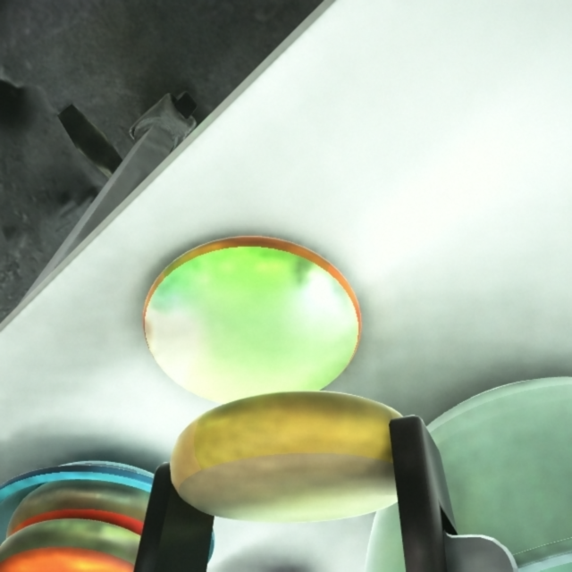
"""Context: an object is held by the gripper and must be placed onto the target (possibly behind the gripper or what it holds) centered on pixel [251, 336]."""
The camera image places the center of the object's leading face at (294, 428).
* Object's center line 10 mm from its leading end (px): (296, 465)
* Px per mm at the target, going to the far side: 2.4
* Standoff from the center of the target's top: 40 mm
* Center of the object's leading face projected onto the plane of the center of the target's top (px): (292, 335)
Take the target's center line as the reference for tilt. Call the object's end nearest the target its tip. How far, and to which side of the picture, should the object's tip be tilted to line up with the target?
2° to the right
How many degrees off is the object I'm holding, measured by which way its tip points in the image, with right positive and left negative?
-2°
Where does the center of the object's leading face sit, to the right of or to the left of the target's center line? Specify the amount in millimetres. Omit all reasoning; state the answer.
14 mm right
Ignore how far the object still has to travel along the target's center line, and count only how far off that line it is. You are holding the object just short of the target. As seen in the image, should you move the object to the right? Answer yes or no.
No
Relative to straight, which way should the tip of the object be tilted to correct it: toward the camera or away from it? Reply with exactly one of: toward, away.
away
